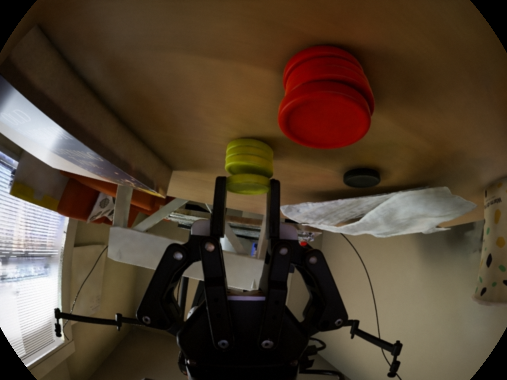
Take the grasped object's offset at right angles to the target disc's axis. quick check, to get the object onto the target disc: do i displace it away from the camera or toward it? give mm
toward the camera, 5.7 mm
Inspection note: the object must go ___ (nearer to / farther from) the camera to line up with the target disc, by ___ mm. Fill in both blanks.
Nearer to, 5.7 mm
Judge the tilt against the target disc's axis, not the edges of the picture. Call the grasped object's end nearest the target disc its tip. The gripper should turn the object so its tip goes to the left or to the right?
So the tip goes to the right.
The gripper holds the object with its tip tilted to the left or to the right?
The tip is tilted to the left.
